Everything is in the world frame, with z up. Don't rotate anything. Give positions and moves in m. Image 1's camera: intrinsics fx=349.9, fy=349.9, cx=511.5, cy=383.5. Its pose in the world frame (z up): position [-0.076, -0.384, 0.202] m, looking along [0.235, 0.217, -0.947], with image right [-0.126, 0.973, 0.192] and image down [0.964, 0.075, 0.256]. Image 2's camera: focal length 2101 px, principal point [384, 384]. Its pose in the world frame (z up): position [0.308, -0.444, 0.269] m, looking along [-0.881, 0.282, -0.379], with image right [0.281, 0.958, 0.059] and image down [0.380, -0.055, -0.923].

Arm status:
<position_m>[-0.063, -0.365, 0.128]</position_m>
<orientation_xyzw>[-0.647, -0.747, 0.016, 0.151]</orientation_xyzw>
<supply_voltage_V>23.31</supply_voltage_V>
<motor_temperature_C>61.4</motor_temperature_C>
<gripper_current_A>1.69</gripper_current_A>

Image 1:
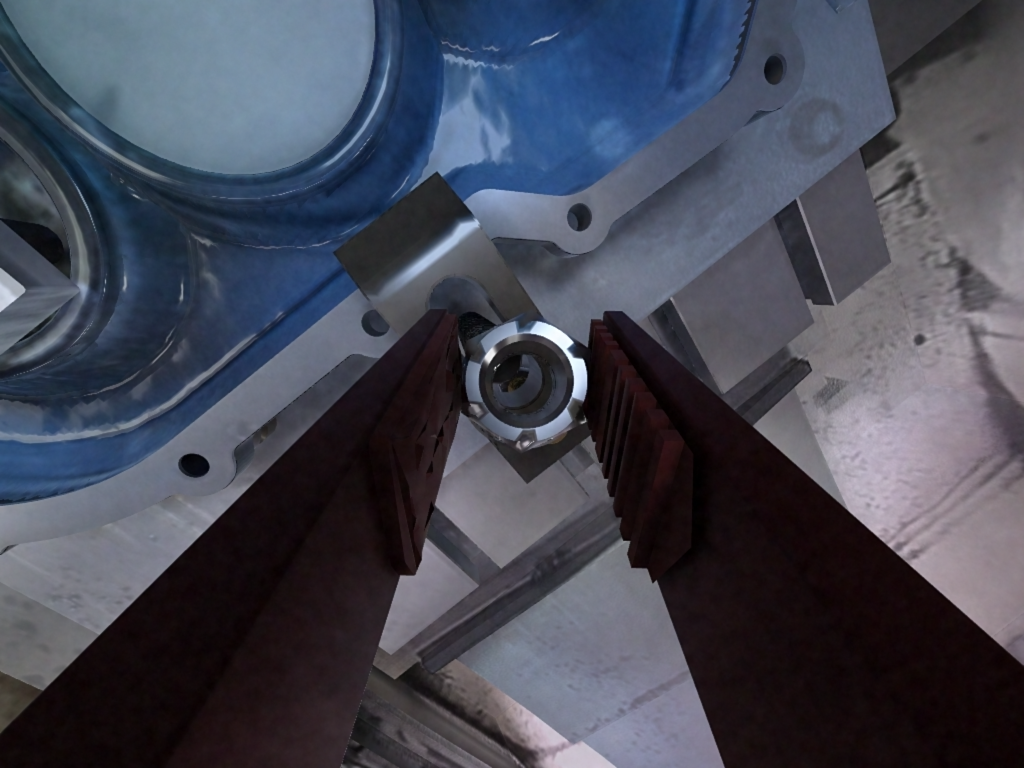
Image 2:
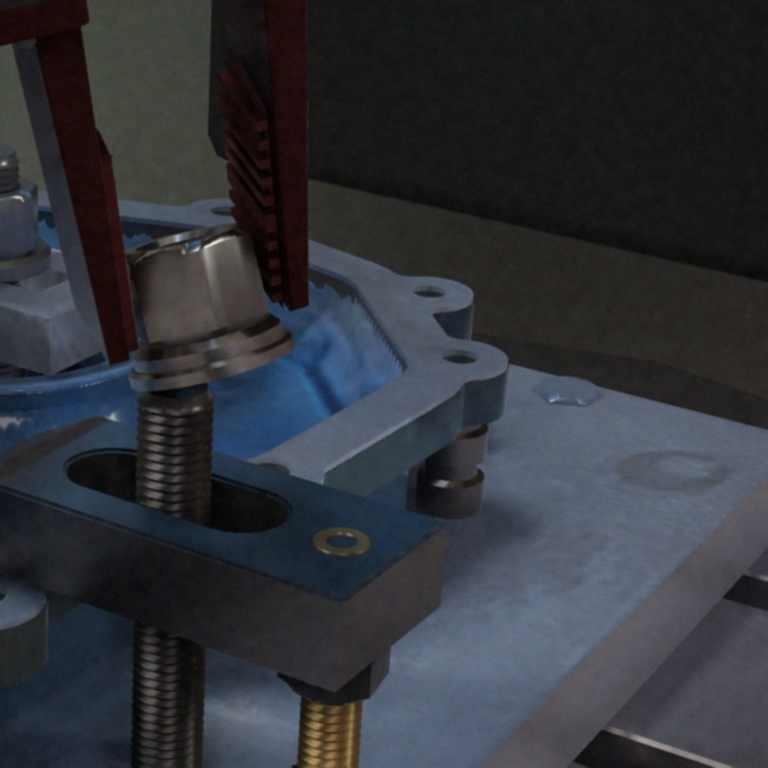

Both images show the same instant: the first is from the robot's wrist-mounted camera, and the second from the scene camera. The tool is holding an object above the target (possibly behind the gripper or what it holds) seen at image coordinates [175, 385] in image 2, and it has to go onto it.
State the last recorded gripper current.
1.69 A
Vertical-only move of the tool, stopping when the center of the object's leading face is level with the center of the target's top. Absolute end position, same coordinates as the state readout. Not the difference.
[-0.063, -0.365, 0.122]
